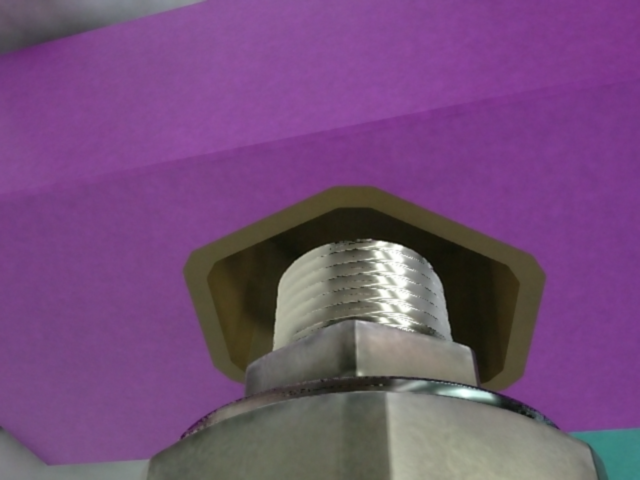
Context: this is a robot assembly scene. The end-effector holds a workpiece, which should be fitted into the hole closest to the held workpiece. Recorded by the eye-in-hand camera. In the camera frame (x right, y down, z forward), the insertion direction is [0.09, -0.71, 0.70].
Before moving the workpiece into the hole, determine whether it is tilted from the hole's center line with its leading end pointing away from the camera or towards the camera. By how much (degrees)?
towards, 3°

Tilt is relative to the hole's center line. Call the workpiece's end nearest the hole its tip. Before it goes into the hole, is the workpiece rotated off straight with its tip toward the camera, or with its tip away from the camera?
It's rotated with its tip toward the camera.

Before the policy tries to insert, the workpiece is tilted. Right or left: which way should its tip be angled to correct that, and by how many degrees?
Right, 5 degrees

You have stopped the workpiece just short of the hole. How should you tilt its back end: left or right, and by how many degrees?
Left, 5°

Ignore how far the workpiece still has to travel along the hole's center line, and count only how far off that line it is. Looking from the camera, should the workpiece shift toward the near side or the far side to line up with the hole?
Far side

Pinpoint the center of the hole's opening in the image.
(361, 326)

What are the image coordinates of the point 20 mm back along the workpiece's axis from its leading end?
(366, 445)

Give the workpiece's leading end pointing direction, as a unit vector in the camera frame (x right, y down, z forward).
[0.00, -0.74, 0.67]

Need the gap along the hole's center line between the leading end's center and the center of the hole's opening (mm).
7 mm

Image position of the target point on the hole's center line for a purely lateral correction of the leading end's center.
(359, 365)

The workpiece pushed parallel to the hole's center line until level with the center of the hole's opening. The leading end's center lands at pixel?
(362, 250)
